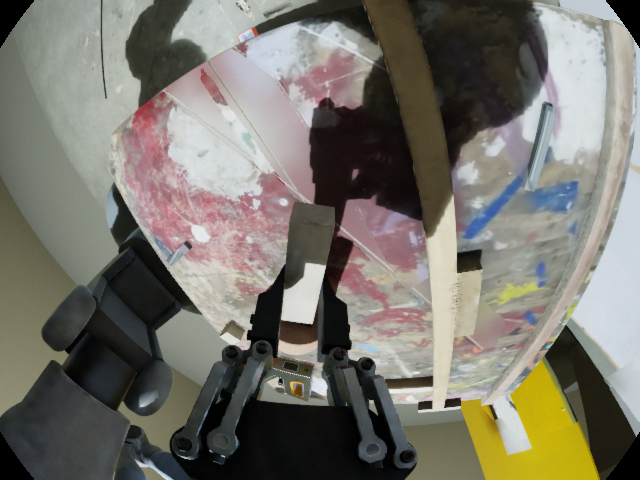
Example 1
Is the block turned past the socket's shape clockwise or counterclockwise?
counterclockwise

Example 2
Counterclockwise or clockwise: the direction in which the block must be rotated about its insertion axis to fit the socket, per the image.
clockwise

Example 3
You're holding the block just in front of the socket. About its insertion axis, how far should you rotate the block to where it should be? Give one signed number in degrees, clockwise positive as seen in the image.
+9.0°

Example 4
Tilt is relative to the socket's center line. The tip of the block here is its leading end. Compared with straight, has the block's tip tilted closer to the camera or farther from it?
Closer to the camera.

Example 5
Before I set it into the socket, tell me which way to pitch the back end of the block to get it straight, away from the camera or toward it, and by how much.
Toward the camera by 15.9°

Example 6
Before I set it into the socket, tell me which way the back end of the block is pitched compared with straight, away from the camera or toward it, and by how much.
Away from the camera by 15.9°

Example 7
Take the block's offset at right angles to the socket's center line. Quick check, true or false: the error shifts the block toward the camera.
True

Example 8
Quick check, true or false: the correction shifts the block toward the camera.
False

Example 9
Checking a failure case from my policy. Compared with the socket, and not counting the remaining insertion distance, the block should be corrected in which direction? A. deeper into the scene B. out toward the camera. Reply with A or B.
A
